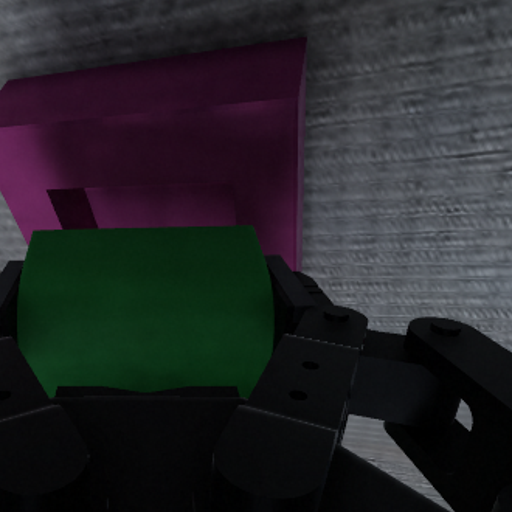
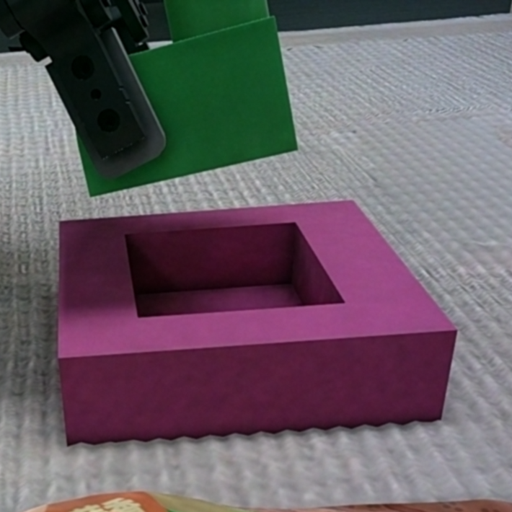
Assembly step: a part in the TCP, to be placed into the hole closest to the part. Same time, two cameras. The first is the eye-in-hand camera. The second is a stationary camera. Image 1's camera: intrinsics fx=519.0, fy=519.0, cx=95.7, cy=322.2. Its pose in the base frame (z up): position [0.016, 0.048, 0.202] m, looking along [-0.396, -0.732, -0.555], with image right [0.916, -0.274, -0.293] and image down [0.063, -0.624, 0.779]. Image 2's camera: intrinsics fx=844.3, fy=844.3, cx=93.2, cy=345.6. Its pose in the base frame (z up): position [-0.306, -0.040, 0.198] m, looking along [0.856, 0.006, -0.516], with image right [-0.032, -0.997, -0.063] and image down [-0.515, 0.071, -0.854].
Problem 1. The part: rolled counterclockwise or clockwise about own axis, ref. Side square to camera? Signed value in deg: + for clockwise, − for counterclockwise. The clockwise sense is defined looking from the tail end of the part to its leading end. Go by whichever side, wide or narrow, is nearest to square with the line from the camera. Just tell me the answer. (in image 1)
+0.8
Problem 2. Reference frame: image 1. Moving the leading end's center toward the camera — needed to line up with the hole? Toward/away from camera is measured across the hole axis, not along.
No
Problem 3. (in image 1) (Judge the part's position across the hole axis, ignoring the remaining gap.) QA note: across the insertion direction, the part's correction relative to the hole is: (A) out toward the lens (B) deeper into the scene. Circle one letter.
B
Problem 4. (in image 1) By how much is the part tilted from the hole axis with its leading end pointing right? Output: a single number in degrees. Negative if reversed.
-11.6
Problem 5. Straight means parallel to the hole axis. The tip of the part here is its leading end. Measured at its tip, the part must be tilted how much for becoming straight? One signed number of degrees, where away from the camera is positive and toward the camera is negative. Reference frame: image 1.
-15.9°
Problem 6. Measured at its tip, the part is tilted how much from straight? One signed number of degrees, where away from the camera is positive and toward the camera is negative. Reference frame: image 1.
+15.9°
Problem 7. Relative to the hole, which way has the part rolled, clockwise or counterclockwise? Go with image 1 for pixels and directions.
Clockwise
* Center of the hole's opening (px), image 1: (151, 256)
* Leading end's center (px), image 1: (141, 312)
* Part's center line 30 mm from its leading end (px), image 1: (142, 381)
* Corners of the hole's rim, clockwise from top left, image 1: (45, 189), (231, 181), (245, 315), (95, 307)
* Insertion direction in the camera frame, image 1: [0.29, -0.78, 0.55]
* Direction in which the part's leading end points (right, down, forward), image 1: [0.05, -0.65, 0.76]
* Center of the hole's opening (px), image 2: (224, 265)
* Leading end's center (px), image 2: (199, 166)
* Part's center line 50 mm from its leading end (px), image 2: (166, 8)
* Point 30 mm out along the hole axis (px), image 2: (225, 182)
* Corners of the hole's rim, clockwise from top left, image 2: (124, 234), (296, 222), (345, 303), (137, 318)
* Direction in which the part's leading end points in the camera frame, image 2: [0.23, 0.94, 0.24]
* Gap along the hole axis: 34 mm
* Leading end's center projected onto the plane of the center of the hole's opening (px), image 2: (198, 258)
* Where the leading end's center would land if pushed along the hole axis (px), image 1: (164, 240)
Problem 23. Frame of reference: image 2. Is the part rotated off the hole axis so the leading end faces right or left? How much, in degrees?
Right, 12.0°
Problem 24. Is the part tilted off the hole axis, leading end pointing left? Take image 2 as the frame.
No
